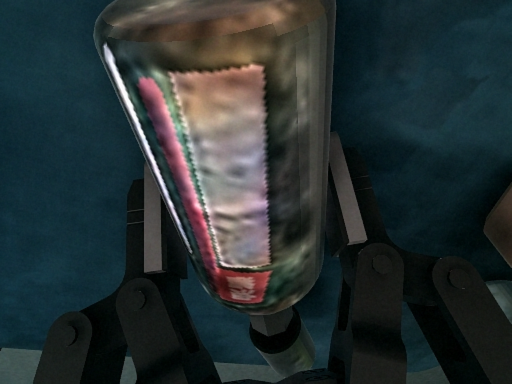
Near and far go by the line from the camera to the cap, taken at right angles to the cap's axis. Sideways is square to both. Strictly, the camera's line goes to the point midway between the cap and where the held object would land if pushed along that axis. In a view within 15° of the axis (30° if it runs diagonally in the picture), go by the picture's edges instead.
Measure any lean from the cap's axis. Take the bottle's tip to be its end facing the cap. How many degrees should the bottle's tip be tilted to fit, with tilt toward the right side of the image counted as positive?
10°

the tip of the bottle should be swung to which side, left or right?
right

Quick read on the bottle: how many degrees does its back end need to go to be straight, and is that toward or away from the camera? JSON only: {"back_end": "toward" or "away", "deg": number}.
{"back_end": "away", "deg": 9}

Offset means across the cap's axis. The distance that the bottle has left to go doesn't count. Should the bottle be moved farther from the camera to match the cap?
No

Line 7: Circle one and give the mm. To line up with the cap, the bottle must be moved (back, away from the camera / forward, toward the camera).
Forward, toward the camera, 3.2 mm
